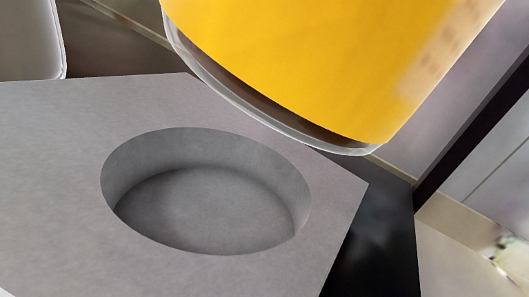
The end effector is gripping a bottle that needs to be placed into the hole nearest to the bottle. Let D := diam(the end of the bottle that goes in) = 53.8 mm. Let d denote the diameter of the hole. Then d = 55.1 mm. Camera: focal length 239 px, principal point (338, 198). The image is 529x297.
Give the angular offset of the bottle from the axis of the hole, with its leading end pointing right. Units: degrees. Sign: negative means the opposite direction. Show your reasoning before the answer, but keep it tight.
Leading end at (289, 91)
10 mm back along its center line: (309, 50)
If it were straight, that would be at (304, 47)
The difference has a component of 5.8 px right
At about 4.78 px/mm, that's 5.8 / 4.78 = 1.2 mm
Its back end leans asin(1.2 / 10) = 7° that way, so its leading end points left
So: -7

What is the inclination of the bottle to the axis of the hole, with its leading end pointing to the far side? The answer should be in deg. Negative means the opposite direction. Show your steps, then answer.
Leading end at (289, 91)
10 mm back along its center line: (309, 50)
If it were straight, that would be at (304, 47)
The difference has a component of 0.0 px to the far side
At about 0.93 px/mm, that's 0.0 / 0.93 = 0.0 mm
Its back end leans asin(0.0 / 10) = 0° that way
So: 0

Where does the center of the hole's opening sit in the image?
(227, 178)

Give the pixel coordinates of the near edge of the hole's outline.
(199, 253)

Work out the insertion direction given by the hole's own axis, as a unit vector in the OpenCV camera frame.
[-0.43, 0.71, 0.56]

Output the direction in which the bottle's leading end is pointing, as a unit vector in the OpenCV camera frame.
[-0.53, 0.67, 0.51]

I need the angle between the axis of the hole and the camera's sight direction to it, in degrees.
50°

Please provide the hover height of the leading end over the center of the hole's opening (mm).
31.9 mm

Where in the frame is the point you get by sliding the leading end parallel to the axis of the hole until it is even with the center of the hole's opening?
(258, 186)
